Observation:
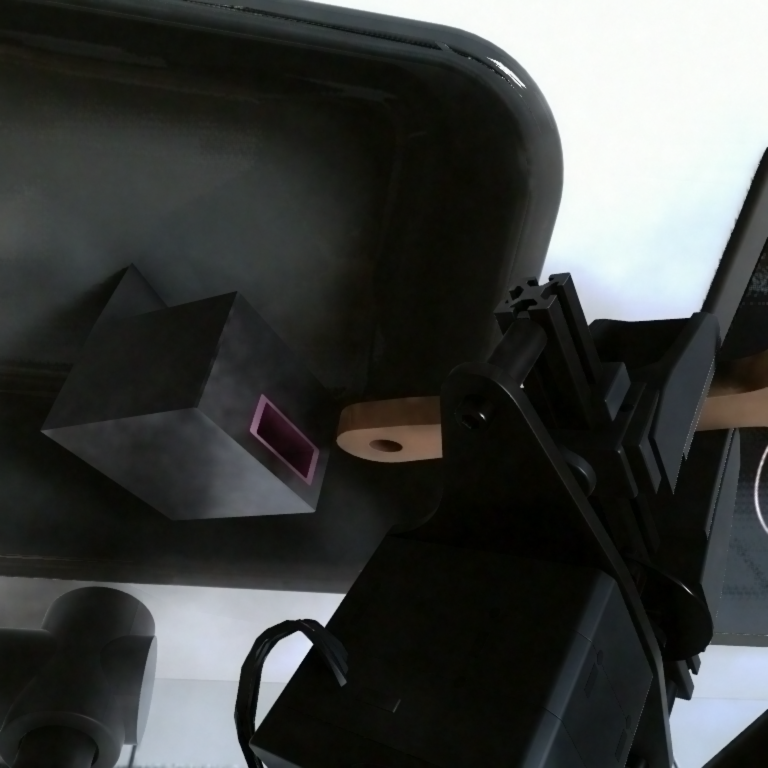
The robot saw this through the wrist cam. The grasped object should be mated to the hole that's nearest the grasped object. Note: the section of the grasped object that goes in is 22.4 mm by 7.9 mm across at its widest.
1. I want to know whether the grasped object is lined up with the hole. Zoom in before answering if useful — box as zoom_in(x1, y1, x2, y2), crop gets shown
zoom_in(190, 300, 430, 540)
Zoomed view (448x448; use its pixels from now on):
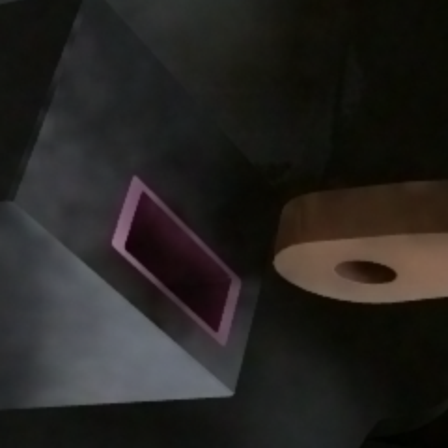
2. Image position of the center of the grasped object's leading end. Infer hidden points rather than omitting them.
[290, 256]
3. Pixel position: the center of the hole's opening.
[180, 264]
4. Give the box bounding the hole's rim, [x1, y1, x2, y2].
[123, 189, 232, 334]
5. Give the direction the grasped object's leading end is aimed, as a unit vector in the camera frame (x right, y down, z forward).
[-0.84, 0.13, 0.52]
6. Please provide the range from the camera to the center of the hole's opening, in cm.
19.4 cm
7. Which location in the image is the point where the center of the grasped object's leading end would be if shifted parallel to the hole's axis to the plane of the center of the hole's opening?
[235, 262]
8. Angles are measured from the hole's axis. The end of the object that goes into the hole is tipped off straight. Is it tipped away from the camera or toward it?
away
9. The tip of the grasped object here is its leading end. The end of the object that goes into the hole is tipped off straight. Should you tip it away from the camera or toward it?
toward
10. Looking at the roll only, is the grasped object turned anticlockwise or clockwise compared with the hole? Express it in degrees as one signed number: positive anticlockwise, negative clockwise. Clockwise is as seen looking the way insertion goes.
8
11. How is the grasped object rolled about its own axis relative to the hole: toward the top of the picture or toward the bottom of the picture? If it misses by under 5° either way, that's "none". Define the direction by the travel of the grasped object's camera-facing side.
down
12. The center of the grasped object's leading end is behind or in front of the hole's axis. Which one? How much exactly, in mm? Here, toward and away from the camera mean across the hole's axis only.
13.8 mm behind
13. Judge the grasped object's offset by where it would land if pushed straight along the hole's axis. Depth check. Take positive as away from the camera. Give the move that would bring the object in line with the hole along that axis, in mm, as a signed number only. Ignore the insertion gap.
-13.8
